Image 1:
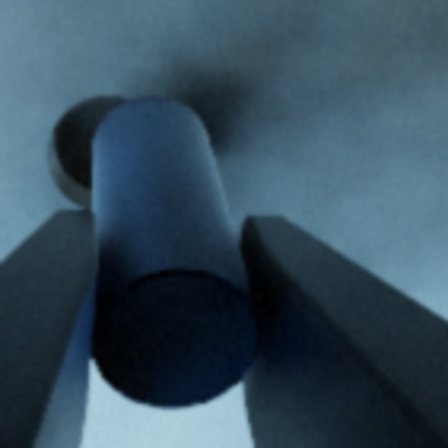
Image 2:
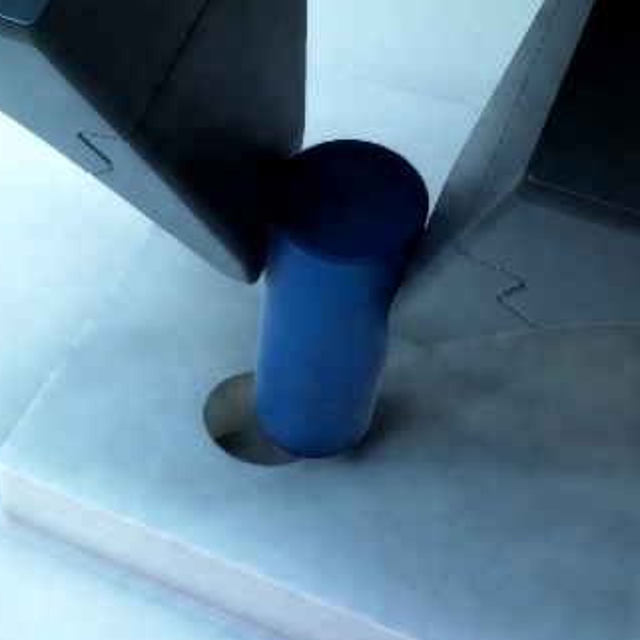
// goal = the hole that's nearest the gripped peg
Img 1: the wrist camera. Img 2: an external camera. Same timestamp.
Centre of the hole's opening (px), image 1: (108, 155)
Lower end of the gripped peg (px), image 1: (150, 149)
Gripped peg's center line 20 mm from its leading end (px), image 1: (159, 212)
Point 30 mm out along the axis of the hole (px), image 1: (106, 199)
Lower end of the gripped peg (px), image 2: (311, 406)
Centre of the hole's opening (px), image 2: (264, 416)
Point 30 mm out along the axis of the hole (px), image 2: (289, 265)
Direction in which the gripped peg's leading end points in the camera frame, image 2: [0.13, 0.48, 0.87]
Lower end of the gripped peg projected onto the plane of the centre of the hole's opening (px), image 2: (308, 422)
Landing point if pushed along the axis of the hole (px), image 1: (149, 145)
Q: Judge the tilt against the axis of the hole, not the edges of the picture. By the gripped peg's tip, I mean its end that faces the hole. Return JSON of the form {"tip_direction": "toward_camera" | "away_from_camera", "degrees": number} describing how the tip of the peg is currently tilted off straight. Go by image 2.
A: {"tip_direction": "away_from_camera", "degrees": 13}
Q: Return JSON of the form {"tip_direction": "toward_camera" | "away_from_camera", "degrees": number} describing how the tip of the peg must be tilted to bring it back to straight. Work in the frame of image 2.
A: {"tip_direction": "toward_camera", "degrees": 13}
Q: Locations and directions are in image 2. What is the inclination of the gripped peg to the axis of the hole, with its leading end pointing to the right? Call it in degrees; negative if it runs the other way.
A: 1
